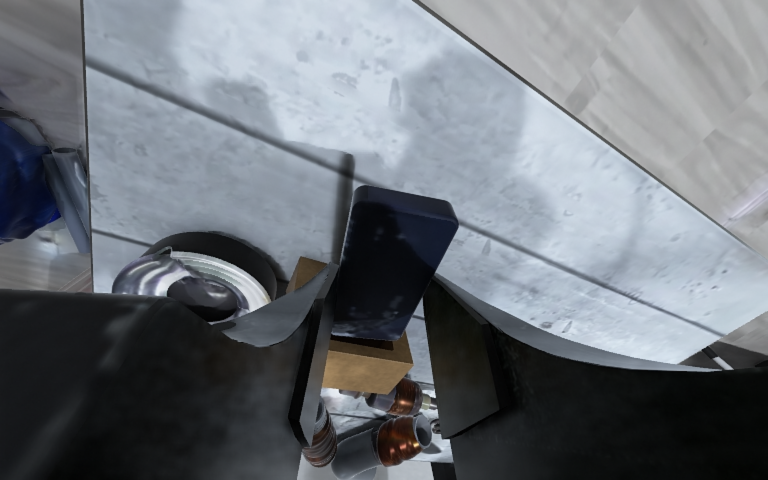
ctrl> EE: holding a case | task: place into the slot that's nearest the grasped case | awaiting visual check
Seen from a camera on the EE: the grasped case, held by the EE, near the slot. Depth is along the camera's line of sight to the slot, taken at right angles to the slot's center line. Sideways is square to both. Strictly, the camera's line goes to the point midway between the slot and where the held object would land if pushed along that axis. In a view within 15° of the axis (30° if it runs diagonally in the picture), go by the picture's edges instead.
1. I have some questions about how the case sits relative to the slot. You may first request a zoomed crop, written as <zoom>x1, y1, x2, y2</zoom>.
<zoom>280, 130, 520, 370</zoom>
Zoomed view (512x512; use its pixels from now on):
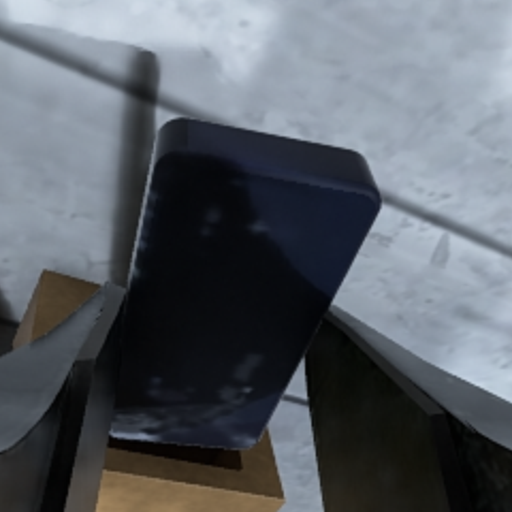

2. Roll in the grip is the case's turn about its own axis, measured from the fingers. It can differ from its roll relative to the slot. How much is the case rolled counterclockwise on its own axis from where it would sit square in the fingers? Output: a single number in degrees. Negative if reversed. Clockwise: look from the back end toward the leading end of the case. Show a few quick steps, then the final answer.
Across its leading end, its midline runs from (107, 416) to (248, 430)
Square in the fingers, that would run from (108, 415) to (248, 431)
So it's rolled about 1° counterclockwise
Final answer: 1

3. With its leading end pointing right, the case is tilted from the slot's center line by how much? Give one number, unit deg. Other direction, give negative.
8

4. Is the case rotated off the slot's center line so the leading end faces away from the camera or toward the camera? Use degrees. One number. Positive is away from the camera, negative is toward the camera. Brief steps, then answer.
If it were straight, the case would be seen about 45° from end-on
It's seen about 33° from end-on
Its back end leans 45 - 33 = 12° toward the camera, so its leading end points away from the camera
Final answer: 12

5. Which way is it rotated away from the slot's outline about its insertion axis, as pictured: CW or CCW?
CW

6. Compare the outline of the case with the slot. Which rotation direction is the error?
Clockwise
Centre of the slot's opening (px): (171, 436)
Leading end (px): (179, 423)
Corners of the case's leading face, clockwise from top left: (110, 395), (246, 409), (249, 452), (105, 439)
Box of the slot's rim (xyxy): [96, 400, 243, 471]
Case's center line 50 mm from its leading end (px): (224, 295)
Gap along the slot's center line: 4.9 mm
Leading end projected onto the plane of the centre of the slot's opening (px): (172, 434)
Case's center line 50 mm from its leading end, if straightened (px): (271, 286)
